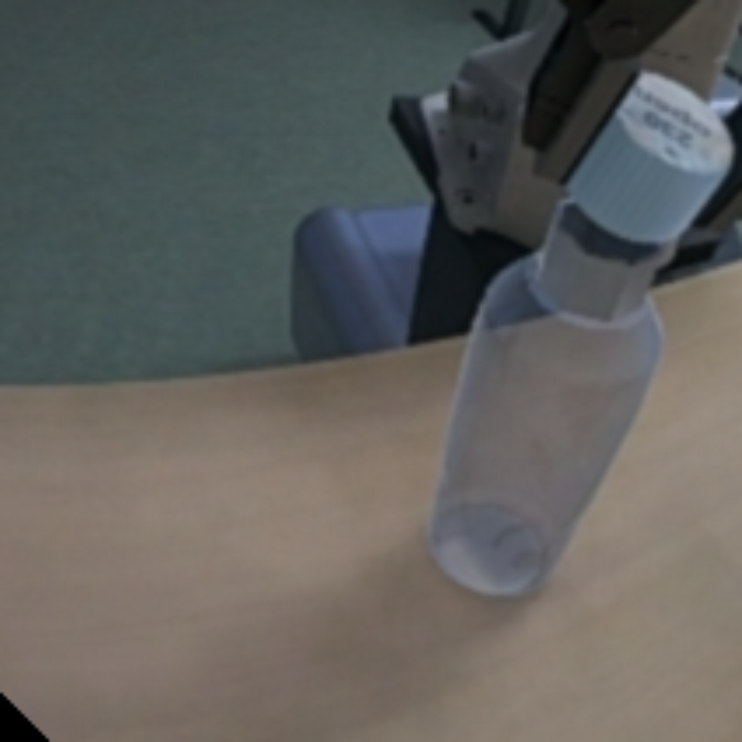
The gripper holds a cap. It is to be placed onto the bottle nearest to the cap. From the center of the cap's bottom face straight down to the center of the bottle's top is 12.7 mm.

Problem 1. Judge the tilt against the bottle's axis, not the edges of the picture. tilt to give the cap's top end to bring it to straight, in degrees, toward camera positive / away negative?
-10°
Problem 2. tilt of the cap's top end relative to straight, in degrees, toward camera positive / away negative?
+10°
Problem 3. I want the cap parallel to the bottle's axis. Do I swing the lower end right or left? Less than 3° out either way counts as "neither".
right
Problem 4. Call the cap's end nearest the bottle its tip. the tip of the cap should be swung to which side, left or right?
right
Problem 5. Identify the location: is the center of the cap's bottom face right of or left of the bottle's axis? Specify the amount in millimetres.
0 mm
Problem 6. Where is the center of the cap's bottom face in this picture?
[624, 186]
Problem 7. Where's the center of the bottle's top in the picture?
[609, 227]
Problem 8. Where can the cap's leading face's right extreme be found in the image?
[687, 221]
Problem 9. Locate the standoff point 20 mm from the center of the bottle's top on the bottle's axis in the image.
[635, 159]
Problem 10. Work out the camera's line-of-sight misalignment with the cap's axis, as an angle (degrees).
53
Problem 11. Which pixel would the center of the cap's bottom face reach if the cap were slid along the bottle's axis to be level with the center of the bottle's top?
[609, 229]
